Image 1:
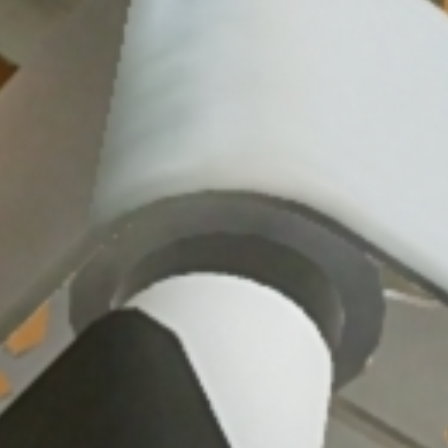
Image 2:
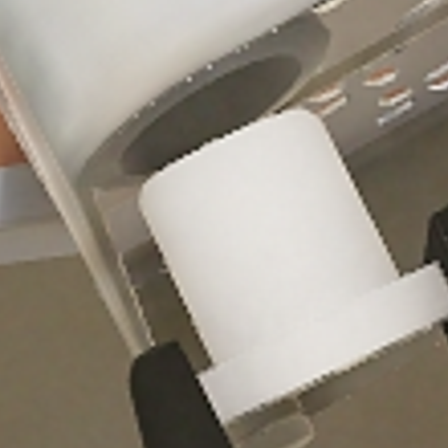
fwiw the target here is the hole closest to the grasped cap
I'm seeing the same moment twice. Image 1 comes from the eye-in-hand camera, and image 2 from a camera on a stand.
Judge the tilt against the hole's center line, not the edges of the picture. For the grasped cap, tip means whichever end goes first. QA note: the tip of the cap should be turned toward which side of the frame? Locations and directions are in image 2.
Left

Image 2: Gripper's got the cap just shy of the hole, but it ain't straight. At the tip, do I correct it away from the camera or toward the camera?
Away

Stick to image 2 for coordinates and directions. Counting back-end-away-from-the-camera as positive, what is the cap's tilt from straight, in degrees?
7 degrees
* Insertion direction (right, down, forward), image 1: [-0.01, -0.52, 0.86]
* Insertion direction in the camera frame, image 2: [-0.49, -0.83, 0.26]
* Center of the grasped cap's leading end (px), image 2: (223, 149)
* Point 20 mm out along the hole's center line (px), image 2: (370, 378)
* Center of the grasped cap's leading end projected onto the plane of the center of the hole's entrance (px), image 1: (224, 312)
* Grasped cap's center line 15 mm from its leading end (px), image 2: (325, 359)
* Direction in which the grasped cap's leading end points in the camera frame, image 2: [-0.43, -0.89, 0.14]
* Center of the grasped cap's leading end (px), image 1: (222, 345)
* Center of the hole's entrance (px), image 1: (227, 319)
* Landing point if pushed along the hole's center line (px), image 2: (203, 117)
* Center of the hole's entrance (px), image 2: (210, 115)

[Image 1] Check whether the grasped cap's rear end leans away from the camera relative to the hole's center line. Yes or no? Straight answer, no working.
Yes

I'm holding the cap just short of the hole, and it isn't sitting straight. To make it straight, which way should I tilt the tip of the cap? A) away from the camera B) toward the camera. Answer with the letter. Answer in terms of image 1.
A
